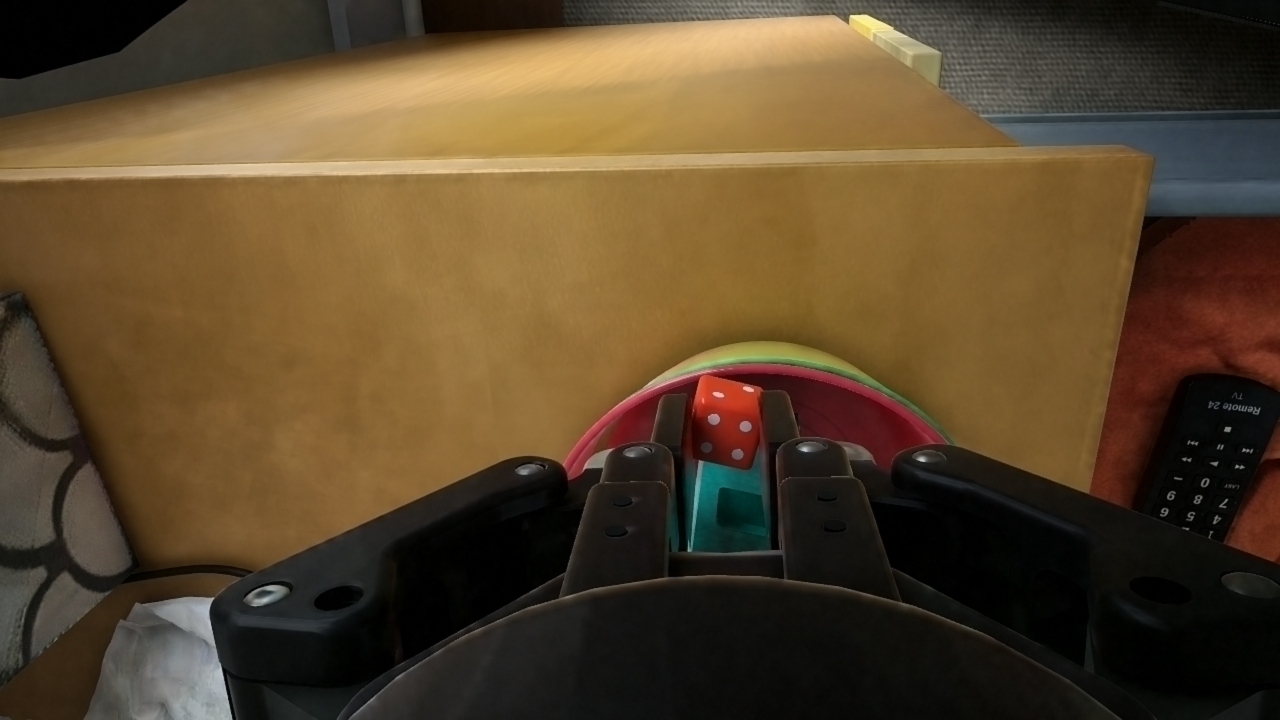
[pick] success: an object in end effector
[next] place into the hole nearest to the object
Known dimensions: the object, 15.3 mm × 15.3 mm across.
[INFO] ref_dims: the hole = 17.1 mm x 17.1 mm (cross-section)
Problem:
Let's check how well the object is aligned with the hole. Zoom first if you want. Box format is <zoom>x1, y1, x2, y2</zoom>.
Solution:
<zoom>570, 330, 830, 590</zoom>
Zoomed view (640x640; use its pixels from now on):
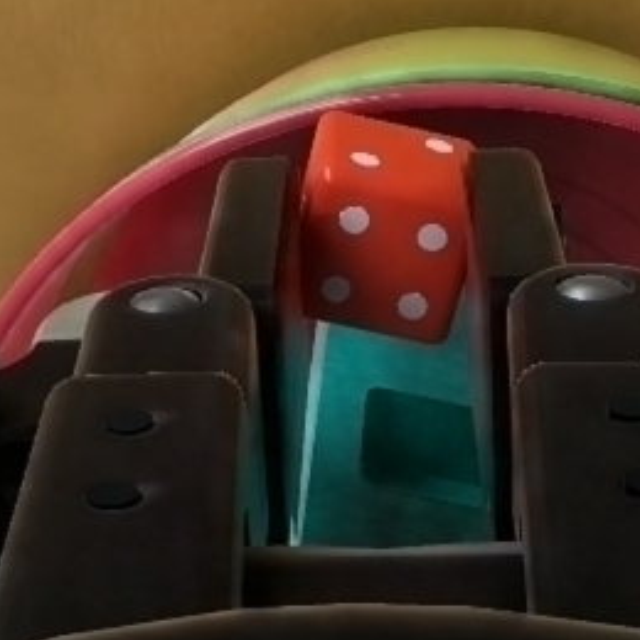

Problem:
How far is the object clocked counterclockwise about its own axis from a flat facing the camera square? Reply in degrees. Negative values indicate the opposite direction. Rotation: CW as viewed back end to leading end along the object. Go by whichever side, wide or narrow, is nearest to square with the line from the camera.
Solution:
+7

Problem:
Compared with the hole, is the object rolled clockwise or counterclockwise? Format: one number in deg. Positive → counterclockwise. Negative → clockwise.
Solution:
+3

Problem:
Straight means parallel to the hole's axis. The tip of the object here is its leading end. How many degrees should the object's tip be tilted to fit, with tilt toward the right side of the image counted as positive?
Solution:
2°

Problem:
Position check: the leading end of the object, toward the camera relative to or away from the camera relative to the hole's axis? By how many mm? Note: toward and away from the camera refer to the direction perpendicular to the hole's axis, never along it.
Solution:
toward, 3.3 mm

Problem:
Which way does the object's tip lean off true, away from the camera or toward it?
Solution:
Toward

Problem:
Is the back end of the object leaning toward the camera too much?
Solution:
No

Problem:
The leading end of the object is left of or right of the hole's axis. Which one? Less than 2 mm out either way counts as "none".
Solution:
left
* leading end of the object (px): [362, 298]
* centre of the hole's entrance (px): [449, 449]
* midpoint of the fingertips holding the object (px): [384, 259]
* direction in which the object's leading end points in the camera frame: [-0.20, 0.91, 0.37]
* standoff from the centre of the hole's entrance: 15.7 mm
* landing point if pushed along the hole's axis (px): [330, 436]
